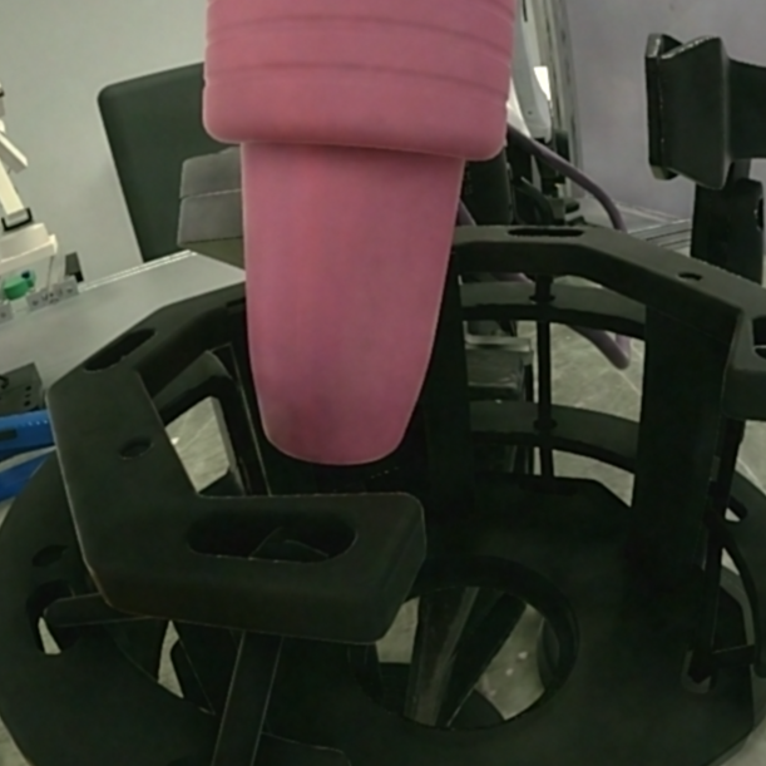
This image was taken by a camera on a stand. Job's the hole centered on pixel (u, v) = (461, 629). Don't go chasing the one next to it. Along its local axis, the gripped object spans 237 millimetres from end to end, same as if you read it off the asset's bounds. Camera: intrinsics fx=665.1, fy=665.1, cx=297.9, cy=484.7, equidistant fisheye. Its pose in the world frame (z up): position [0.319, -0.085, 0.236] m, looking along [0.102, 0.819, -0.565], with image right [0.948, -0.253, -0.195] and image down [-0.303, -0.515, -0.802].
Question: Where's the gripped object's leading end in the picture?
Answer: (332, 439)
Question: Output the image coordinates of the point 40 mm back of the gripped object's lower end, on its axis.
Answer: (355, 98)
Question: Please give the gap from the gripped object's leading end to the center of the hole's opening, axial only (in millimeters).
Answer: 27.9 mm
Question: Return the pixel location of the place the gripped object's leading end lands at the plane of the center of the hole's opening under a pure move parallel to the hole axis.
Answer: (363, 599)
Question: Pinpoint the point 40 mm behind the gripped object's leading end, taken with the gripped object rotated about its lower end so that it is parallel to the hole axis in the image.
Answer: (261, 103)
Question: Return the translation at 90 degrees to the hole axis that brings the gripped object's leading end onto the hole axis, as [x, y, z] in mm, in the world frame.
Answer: [10.3, -11.8, 0.0]
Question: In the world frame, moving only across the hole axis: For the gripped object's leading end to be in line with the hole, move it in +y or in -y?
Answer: -y
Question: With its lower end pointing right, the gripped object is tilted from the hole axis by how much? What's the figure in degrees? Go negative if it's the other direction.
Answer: -13.6
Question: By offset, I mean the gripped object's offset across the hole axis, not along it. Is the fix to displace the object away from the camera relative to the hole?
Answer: No
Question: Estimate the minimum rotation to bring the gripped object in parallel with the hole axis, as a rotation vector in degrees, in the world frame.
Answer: [3, -15, 0]
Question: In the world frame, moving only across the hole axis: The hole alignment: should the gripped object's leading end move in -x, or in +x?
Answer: +x
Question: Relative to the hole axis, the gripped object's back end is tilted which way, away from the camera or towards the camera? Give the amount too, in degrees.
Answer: away, 7.7°
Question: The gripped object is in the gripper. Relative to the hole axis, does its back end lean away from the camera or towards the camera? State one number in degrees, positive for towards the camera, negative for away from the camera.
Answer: -7.7
